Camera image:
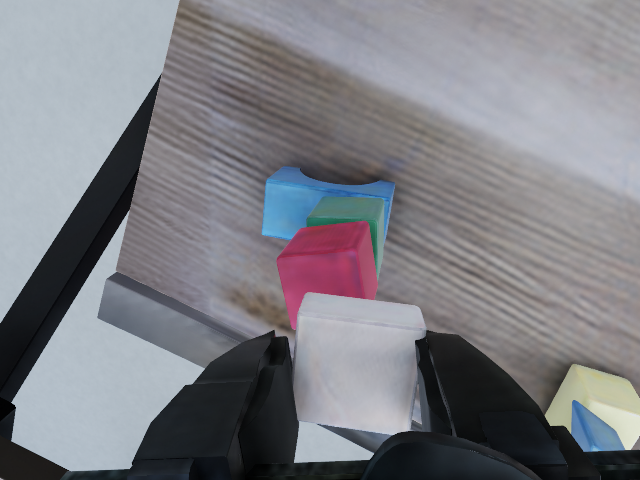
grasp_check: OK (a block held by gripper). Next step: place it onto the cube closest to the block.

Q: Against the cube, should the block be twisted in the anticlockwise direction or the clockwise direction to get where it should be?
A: anticlockwise
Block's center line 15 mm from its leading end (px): (354, 376)
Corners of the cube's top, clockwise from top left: (273, 256), (356, 249), (369, 328), (290, 331)

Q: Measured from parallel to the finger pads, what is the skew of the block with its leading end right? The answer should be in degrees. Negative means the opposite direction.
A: 1
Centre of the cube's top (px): (321, 292)
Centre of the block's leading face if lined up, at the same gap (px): (294, 349)
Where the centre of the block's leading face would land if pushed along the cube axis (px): (371, 289)
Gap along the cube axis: 0.0344 m
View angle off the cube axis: 31°

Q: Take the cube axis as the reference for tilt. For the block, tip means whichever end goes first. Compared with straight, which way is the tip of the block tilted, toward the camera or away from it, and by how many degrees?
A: Away from the camera, 11°

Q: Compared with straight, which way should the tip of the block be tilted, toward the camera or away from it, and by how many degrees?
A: Toward the camera, 11°

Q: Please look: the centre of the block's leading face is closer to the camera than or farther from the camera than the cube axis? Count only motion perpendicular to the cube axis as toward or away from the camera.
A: Closer

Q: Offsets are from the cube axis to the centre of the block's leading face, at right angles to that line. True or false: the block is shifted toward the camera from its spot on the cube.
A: True
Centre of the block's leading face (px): (355, 347)

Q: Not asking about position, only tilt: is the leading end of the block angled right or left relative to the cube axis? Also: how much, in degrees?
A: Left, 4°

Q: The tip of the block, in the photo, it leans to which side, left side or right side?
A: left

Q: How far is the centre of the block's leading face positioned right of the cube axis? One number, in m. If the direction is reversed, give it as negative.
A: 0.0156

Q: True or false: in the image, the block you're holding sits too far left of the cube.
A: False
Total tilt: 12°
